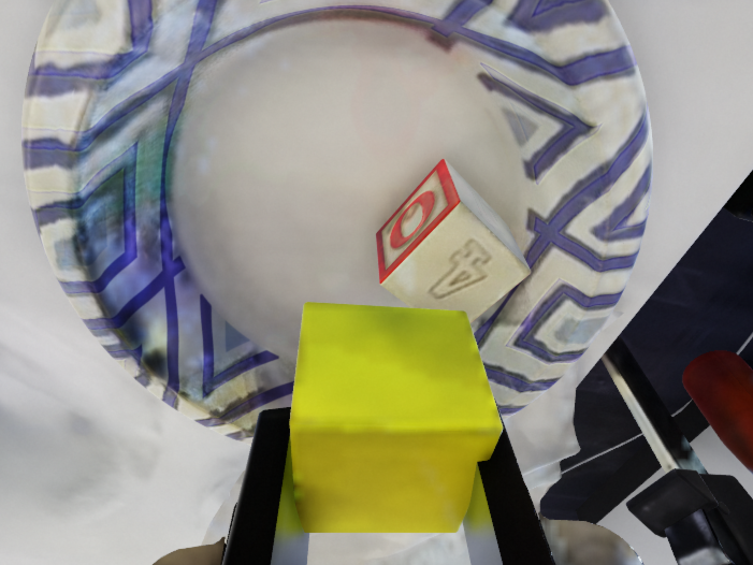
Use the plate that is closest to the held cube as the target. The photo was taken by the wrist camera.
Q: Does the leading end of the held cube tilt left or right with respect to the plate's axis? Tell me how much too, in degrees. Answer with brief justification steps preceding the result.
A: Leading end at (379, 367)
20 mm back along its center line: (384, 442)
If it were straight, that would be at (383, 444)
The difference has a component of 1.1 px right
At about 5.75 px/mm, that's 1.1 / 5.75 = 0.2 mm
Its back end leans asin(0.2 / 20) = 1° that way, so its leading end points left
So: 1° left
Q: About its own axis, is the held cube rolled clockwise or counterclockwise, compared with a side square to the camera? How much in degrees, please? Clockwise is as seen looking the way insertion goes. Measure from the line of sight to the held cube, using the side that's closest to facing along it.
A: 9° clockwise
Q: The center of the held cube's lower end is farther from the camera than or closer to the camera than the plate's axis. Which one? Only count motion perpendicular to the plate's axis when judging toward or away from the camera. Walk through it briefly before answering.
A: Leading end at (379, 367), plate at (353, 295)
Gap along the axis ≈ 36.0 mm
Pushed straight in, it lands at (373, 273)
Its miss has a component of 22.0 px closer to the camera
Scale that way ≈ 3.37 px/mm
Offset = 22.0 / 3.37 = 6.5 mm
So: closer
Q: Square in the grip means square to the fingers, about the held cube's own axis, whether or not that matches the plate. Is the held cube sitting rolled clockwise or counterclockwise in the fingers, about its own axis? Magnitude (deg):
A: 8° clockwise
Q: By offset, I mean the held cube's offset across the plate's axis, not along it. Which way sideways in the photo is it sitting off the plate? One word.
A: right
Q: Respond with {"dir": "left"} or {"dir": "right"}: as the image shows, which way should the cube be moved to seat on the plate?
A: {"dir": "left"}
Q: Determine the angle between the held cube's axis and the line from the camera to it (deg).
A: 41
